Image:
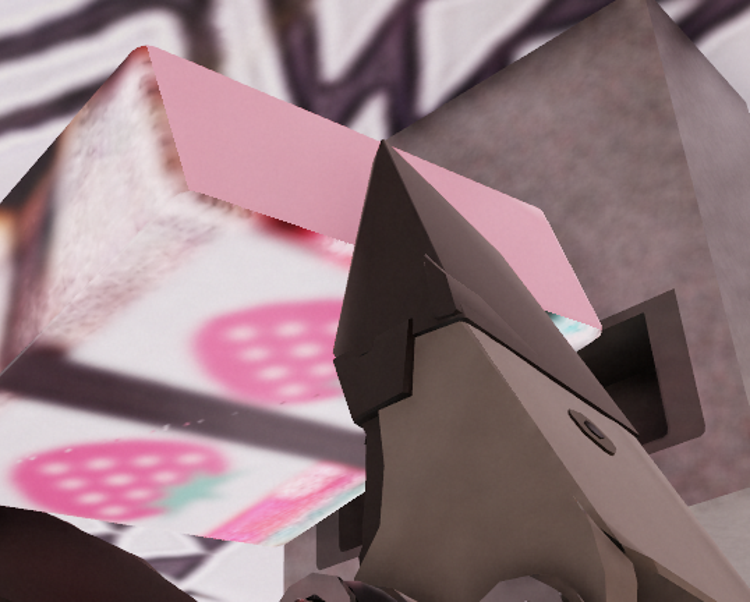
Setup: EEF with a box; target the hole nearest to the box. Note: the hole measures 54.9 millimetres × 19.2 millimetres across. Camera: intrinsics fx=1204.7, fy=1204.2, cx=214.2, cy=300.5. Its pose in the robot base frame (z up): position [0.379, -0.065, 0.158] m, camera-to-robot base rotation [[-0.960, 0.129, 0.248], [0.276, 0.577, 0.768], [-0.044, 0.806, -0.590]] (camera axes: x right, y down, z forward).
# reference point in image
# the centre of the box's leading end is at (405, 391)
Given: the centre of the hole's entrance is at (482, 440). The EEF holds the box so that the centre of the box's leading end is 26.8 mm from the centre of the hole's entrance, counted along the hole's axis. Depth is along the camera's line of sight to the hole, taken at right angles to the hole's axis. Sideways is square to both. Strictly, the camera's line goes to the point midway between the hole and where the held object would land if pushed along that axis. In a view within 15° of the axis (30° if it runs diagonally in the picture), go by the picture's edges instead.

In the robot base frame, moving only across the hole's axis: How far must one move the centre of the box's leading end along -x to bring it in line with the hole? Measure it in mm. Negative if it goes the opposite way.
-5.9
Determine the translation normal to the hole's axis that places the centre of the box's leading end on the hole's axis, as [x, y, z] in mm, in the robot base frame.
[5.9, 3.3, -7.0]
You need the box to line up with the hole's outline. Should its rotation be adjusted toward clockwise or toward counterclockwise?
It should be adjusted toward clockwise.
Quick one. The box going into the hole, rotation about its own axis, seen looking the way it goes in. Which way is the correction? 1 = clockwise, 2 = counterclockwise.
1
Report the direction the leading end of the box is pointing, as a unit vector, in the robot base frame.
[-0.49, 0.85, -0.20]
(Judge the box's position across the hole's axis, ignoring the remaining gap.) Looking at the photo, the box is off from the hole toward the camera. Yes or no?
Yes
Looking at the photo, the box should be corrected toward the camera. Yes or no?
No
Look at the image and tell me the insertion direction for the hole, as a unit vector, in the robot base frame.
[-0.49, 0.87, 0.00]
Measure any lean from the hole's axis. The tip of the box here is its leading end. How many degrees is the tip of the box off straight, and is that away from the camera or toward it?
8°, away from the camera
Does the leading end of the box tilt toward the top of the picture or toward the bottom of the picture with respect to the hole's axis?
up
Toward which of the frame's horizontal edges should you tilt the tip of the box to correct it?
Toward the bottom edge
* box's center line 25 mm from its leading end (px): (269, 342)
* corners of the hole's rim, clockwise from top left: (337, 444), (644, 312), (669, 435), (339, 553)
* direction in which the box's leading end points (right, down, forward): [0.71, 0.27, 0.65]
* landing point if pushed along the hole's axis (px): (527, 468)
